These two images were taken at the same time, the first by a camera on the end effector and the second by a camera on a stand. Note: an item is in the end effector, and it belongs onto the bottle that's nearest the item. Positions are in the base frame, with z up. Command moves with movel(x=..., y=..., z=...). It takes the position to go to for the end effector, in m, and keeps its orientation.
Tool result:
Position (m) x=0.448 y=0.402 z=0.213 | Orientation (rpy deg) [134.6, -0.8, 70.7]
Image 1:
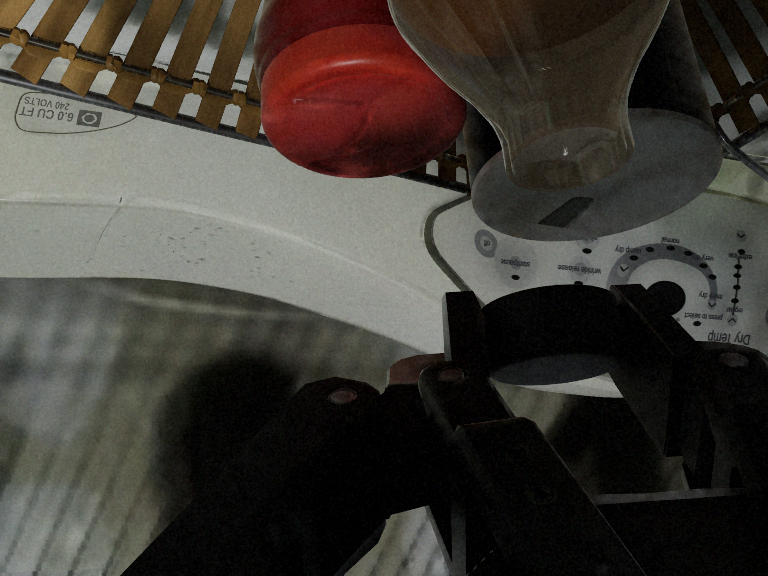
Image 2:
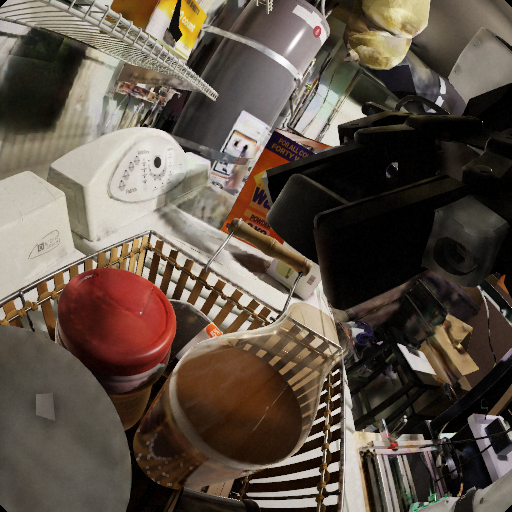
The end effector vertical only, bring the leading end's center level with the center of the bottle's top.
movel(x=0.448, y=0.402, z=0.188)
